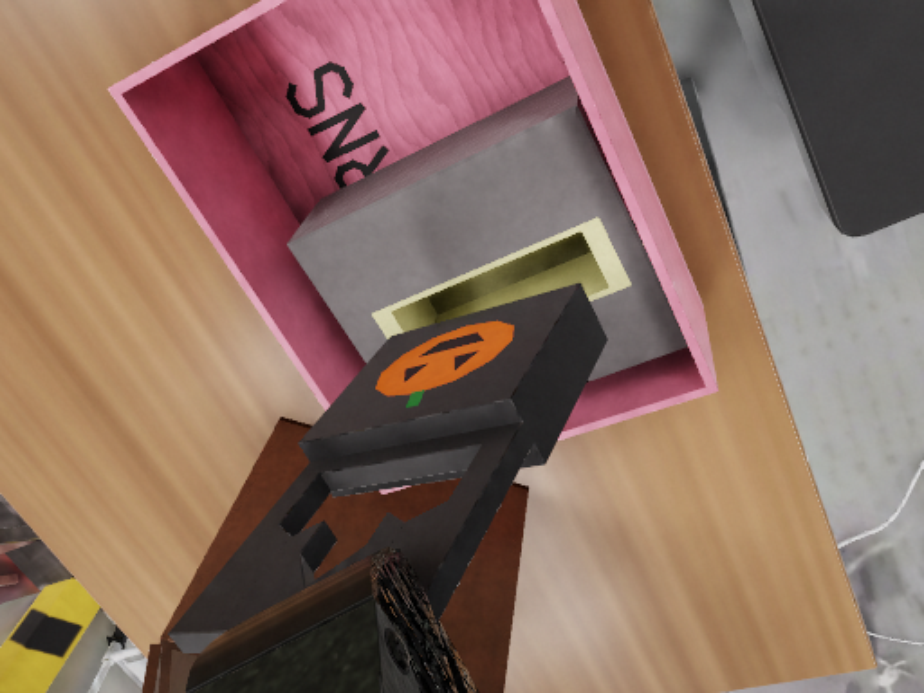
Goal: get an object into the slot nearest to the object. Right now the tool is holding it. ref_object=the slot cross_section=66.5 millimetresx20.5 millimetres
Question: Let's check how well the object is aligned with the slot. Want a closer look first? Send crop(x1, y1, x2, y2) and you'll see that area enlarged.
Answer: crop(160, 90, 680, 610)
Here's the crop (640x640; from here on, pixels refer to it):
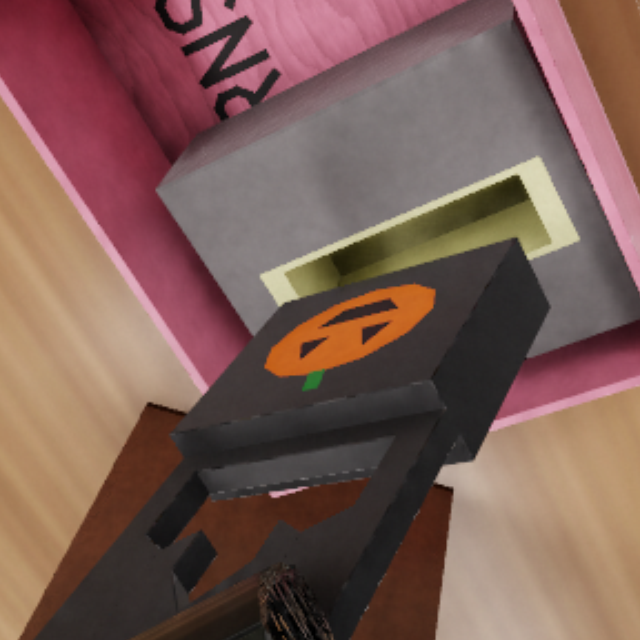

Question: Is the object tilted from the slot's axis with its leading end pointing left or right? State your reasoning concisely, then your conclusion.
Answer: Leading end at (409, 304)
50 mm back along its center line: (314, 441)
If it were straight, that would be at (378, 441)
The difference has a component of 62.8 px left
At about 5.29 px/mm, that's 62.8 / 5.29 = 11.9 mm
Its rear end leans asin(11.9 / 50) = 14° that way, so its leading end points right
Final answer: Right

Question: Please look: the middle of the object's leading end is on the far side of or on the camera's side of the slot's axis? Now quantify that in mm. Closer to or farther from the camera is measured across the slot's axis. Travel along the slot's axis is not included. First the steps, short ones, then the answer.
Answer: Leading end at (409, 304), slot at (414, 258)
Gap along the axis ≈ 30.4 mm
Pushed straight in, it lands at (423, 242)
Its miss has a component of 17.3 px towards the camera
Scale that way ≈ 3.5 px/mm
Offset = 17.3 / 3.5 = 4.9 mm
Final answer: Camera's side, 4.9 mm

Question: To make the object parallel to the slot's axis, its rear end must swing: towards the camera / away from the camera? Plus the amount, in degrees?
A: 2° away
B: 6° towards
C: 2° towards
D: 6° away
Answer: B

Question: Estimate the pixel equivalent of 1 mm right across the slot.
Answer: 4.0

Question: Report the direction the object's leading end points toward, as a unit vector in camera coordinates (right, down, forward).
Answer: [0.39, -0.53, 0.76]

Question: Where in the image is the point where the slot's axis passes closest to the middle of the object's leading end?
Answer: (399, 321)
